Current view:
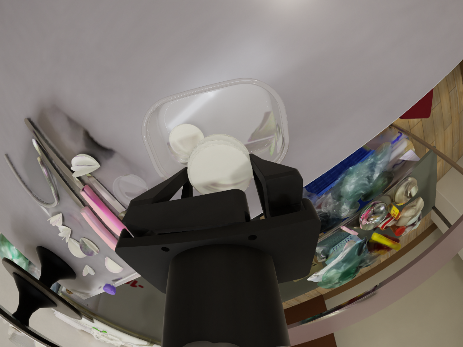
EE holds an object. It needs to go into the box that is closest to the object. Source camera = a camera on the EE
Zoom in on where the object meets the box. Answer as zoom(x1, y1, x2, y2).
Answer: zoom(40, 50, 290, 300)
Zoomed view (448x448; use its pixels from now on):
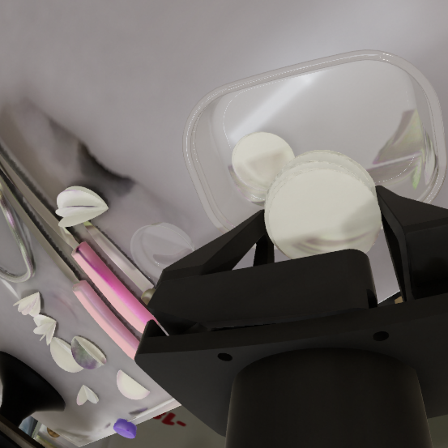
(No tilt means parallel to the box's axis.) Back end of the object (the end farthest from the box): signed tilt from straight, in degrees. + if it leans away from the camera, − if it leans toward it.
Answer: -4°
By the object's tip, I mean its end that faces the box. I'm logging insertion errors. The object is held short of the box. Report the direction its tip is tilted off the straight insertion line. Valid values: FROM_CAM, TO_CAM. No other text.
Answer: FROM_CAM
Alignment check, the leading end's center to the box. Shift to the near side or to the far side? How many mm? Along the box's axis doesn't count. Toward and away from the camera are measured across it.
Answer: 17.2 mm to the near side
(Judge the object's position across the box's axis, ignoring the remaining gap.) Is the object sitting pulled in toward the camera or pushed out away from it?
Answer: Pushed out away from the camera, 17.2 mm.
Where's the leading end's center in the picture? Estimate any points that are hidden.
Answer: [323, 195]
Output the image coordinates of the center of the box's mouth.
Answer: [312, 161]
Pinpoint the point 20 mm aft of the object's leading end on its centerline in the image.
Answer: [322, 211]
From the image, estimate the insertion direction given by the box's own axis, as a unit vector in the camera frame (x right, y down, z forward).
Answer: [-0.01, -0.51, 0.86]
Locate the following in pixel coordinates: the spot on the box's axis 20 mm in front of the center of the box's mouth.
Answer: [309, 176]
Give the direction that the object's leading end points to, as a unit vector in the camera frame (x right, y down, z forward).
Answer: [-0.02, -0.46, 0.89]
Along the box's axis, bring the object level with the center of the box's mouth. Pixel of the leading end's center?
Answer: [323, 192]
